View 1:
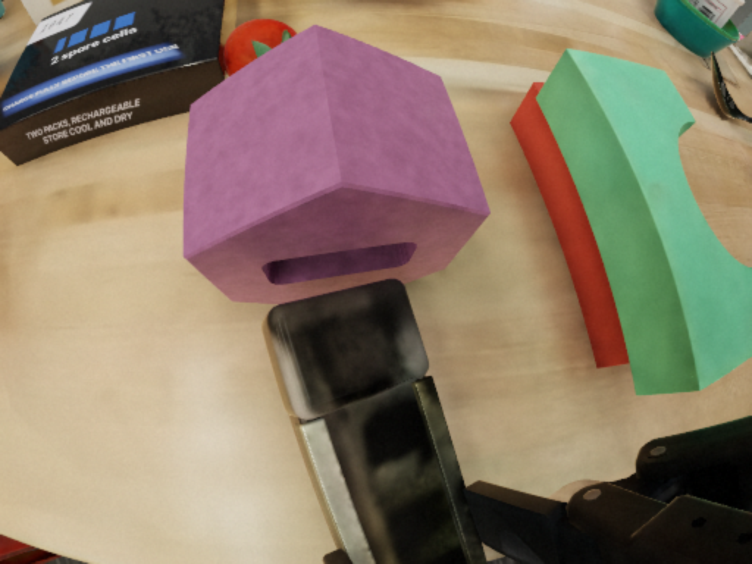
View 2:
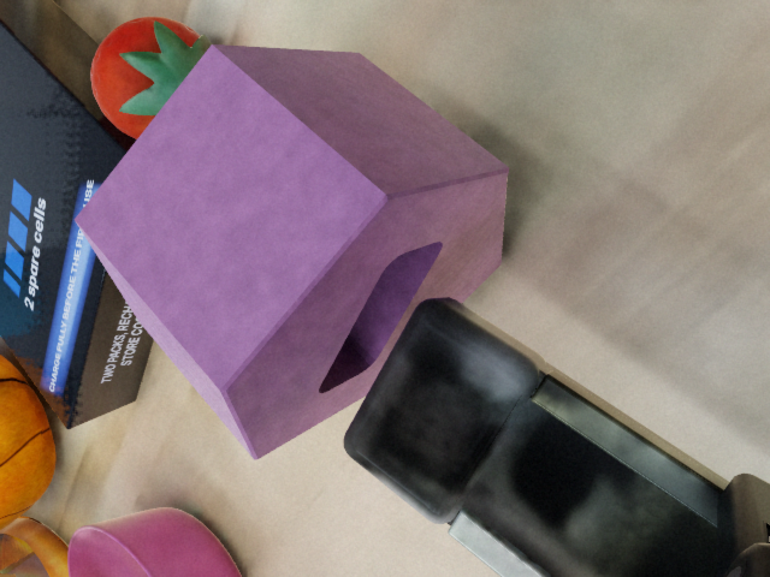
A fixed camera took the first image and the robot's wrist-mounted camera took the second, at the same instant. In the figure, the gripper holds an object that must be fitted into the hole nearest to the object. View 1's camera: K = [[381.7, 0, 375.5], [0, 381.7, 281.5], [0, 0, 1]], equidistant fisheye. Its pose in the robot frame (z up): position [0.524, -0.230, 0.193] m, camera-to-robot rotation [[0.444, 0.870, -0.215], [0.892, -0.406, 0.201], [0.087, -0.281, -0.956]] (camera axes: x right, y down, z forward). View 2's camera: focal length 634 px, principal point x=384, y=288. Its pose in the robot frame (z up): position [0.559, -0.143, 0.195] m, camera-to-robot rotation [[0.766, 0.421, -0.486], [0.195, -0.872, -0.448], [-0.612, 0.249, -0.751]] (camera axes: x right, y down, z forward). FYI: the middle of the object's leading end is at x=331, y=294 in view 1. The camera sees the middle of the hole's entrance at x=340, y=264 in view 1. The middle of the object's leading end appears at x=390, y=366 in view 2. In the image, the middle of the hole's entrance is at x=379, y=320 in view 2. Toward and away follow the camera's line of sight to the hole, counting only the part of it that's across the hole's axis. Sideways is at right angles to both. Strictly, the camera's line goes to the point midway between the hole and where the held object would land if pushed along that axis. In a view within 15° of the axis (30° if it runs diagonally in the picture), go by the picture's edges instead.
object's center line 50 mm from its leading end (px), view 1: x=385, y=467
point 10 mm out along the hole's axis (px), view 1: x=345, y=297
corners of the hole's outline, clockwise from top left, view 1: x=258, y=263, x=420, y=239, x=406, y=265, x=272, y=286
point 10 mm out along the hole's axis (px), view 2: x=410, y=350
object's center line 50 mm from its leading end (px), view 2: x=590, y=511
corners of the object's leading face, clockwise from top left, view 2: x=418, y=294, x=444, y=293, x=366, y=426, x=334, y=441
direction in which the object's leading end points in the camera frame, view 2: [-0.78, -0.52, 0.35]
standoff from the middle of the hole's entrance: 9 mm
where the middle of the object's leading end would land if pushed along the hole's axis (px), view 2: x=361, y=337
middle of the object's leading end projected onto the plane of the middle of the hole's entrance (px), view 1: x=326, y=262
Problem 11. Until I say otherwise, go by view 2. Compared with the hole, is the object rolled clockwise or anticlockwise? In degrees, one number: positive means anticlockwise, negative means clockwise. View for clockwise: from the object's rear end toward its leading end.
-19.6
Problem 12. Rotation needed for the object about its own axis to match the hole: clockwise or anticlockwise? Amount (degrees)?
anticlockwise, 19.6°
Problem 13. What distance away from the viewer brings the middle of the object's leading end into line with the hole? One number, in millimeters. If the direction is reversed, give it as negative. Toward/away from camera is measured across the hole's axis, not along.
0
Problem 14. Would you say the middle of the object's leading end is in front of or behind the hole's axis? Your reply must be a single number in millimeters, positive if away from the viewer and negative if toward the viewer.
0
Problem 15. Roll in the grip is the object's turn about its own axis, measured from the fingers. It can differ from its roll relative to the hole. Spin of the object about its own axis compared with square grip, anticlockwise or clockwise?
clockwise
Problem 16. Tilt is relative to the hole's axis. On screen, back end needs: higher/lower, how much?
Lower, 8.6°
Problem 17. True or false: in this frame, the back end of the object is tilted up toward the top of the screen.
True
